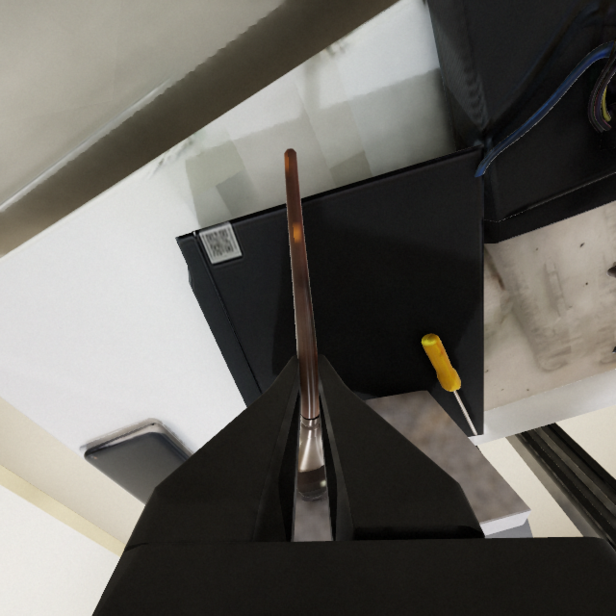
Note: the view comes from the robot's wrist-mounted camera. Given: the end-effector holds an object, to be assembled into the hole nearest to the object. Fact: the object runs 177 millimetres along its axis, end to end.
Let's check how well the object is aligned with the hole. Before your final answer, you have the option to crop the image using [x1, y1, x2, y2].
[250, 390, 410, 550]
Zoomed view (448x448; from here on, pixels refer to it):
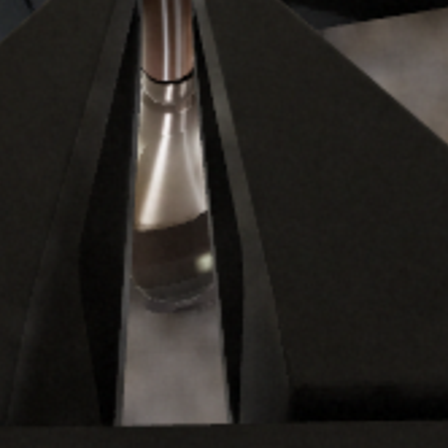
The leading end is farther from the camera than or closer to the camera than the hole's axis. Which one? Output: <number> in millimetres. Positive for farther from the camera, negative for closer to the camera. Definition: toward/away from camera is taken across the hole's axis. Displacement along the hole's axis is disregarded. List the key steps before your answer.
Leading end at (186, 298), hole at (192, 292)
Gap along the axis ≈ 4.4 mm
Pushed straight in, it lands at (186, 310)
Its miss has a component of 18.5 px closer to the camera
Scale that way ≈ 5.03 px/mm
Offset = 18.5 / 5.03 = 3.7 mm
=> -3.7
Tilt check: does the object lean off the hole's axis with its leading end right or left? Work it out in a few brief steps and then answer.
Leading end at (186, 298)
50 mm back along its center line: (175, 140)
If it were straight, that would be at (183, 136)
The difference has a component of 7.9 px left
At about 5.45 px/mm, that's 7.9 / 5.45 = 1.4 mm
Its back end leans asin(1.4 / 50) = 2° that way, so its leading end points right
=> right
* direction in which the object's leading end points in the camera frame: [0.05, 0.90, 0.43]
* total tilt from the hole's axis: 2°
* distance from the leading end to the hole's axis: 4.0 mm
